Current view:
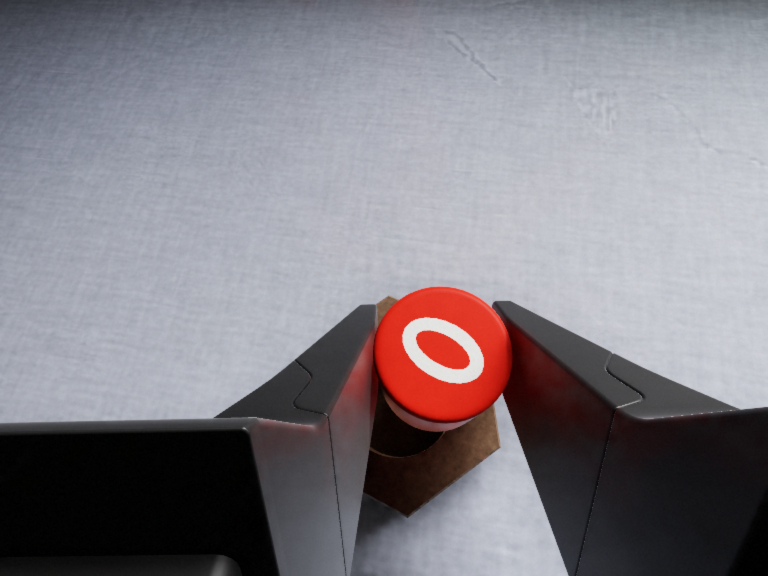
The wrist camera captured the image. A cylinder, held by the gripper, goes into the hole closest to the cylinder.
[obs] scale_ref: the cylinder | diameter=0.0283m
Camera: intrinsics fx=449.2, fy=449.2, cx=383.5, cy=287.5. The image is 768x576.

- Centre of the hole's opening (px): (397, 397)
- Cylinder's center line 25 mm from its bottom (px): (441, 354)
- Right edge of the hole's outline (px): (454, 396)
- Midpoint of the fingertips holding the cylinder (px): (426, 323)
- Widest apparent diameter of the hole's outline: 116 px
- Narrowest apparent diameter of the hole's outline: 113 px
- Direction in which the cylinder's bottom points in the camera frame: [0.04, 0.36, 0.93]
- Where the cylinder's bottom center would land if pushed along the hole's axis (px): (433, 375)
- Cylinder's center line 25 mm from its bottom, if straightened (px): (437, 356)
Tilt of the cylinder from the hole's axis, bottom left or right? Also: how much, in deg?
Left, 2°
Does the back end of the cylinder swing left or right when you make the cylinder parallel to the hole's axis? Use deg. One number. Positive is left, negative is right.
2
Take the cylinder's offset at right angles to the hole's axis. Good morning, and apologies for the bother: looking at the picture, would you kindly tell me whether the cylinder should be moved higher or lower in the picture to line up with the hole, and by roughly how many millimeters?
Lower, by 5.4 mm
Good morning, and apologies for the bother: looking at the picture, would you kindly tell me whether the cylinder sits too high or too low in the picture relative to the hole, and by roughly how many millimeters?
Too high, by 5.4 mm
